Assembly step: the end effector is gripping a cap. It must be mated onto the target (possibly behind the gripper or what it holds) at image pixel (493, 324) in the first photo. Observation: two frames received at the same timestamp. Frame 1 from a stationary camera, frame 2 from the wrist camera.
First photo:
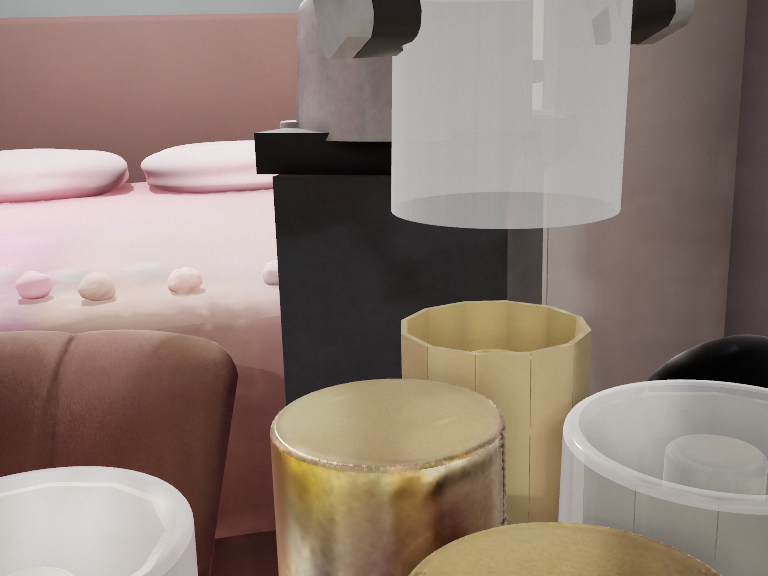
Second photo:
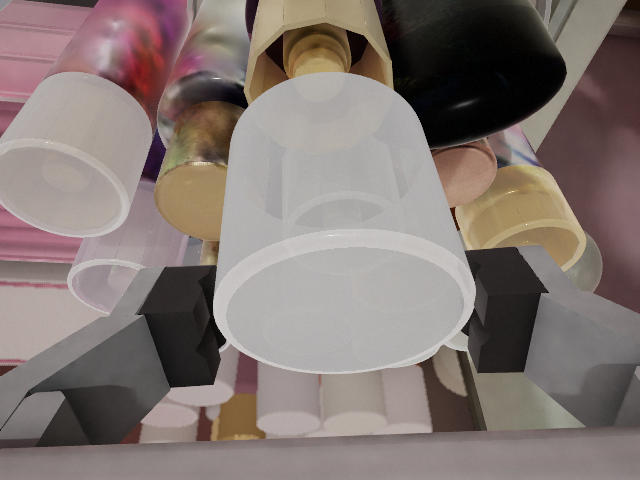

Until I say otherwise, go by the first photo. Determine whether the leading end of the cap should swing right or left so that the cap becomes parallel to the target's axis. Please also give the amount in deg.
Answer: Right, 0.8°
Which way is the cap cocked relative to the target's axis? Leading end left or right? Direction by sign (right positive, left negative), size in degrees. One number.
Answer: -0.8
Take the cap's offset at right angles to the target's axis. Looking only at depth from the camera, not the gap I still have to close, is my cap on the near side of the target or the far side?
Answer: It's on the near side.
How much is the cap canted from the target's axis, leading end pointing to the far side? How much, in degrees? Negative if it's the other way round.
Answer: +0.3
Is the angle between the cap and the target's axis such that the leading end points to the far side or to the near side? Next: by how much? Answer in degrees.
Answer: Far side, 0.3°
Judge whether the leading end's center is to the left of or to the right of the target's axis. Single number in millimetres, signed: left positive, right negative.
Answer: -2.2
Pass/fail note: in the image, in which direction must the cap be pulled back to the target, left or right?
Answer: Left
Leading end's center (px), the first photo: [503, 209]
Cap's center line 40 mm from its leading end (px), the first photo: [507, 15]
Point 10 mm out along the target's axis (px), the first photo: [493, 281]
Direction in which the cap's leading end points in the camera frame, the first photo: [0.02, 0.97, 0.25]
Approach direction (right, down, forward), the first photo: [0.03, 0.97, 0.24]
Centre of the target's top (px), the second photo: [320, 94]
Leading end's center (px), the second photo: [327, 162]
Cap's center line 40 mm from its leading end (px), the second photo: [339, 295]
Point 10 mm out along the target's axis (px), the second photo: [321, 114]
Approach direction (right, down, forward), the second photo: [-0.03, -0.75, 0.66]
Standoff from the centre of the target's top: 26.8 mm
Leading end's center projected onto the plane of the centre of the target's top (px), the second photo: [323, 103]
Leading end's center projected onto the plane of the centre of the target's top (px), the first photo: [503, 327]
